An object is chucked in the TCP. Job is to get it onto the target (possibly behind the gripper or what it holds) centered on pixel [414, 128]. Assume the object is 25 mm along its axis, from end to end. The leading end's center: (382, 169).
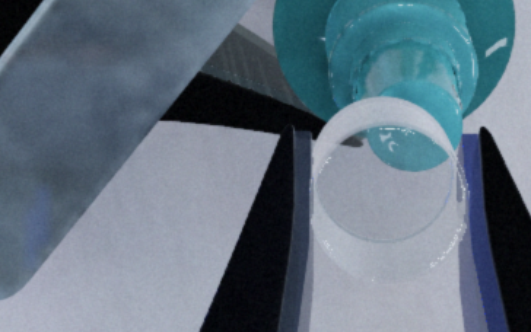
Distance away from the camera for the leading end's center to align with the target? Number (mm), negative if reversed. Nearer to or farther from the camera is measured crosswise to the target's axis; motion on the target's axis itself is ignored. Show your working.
Leading end at (382, 169), target at (414, 128)
Gap along the axis ≈ 6.3 mm
Pushed straight on, it lands at (381, 150)
Its miss has a component of 17.9 px away from the camera
Scale that way ≈ 6.3 px/mm
Offset = 17.9 / 6.3 = 2.8 mm
Final answer: -2.8
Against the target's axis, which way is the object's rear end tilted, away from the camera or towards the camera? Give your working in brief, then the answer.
If it were straight, the object would be seen about 26° from end-on
It's seen about 9° from end-on
Its rear end leans 26 - 9 = 17° towards the camera, so its leading end points away from the camera
Final answer: Towards
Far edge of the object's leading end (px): (393, 242)
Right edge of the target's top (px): (464, 121)
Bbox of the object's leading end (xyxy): [310, 96, 455, 242]
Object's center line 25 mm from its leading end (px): (389, 203)
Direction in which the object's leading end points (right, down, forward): [0.01, 0.06, 1.00]
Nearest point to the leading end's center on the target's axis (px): (417, 146)
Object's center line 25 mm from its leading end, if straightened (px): (391, 262)
